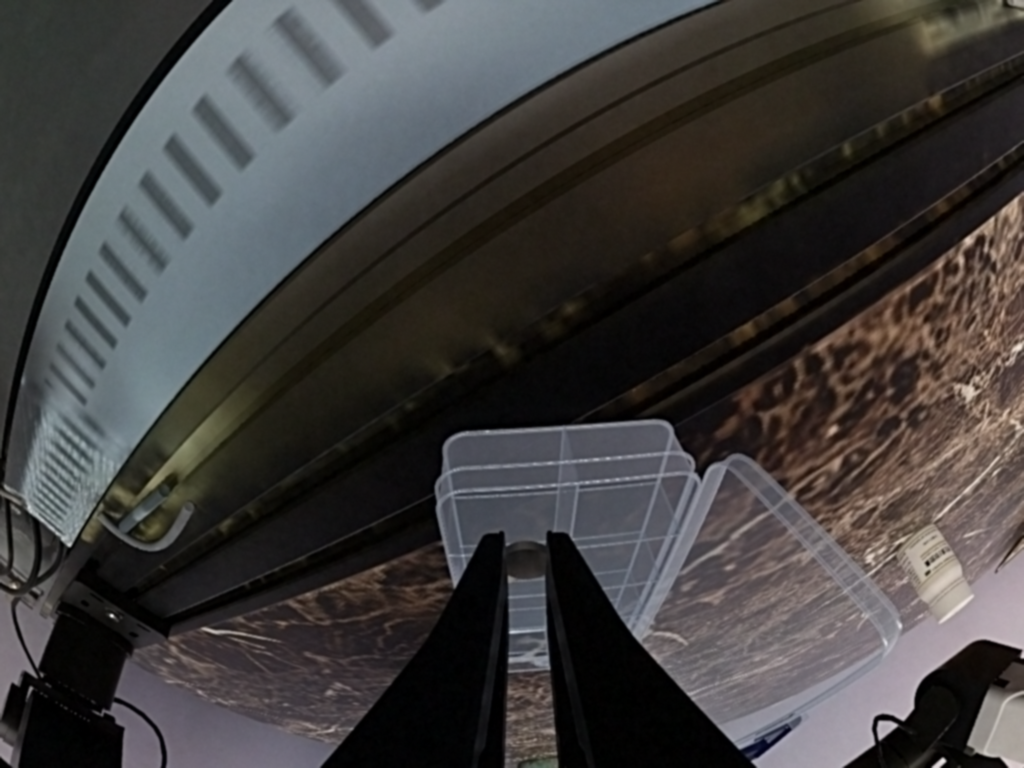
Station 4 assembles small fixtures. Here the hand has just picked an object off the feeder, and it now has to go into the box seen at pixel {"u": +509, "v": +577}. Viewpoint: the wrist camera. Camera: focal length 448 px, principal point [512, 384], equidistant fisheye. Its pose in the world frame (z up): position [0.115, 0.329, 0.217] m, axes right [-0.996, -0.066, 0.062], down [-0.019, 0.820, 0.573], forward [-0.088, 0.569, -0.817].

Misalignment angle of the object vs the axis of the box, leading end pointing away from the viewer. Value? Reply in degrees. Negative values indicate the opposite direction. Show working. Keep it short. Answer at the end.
If it were straight, the object would be seen about 57° from end-on
It's seen about 52° from end-on
Its back end leans 57 - 52 = 5° toward the viewer, so its leading end points away from the viewer
So: 5

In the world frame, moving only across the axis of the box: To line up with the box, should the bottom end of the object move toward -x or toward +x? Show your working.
Move to the right ≈ -4.6 mm, along [-0.99, -0.12, 0.00]
Move away from the viewer ≈ 19.9 mm, along [-0.12, 0.99, 0.00]
x: -4.6 × -0.99 + 19.9 × -0.12 = 2.2 mm
So: +x

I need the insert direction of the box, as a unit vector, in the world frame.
[0.00, 0.00, -1.00]

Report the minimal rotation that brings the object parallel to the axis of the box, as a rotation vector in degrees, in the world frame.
[-4, -4, 0]

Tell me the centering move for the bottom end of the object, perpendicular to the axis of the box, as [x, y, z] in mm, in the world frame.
[2.3, 20.3, 0.0]

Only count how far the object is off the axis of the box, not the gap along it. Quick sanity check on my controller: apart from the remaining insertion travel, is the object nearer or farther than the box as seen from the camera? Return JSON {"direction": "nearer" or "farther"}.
{"direction": "nearer"}
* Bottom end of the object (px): [526, 552]
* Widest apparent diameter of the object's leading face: 51 px
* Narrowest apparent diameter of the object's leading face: 31 px

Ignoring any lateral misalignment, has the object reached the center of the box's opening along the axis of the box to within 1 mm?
No
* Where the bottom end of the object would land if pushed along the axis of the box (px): [524, 534]
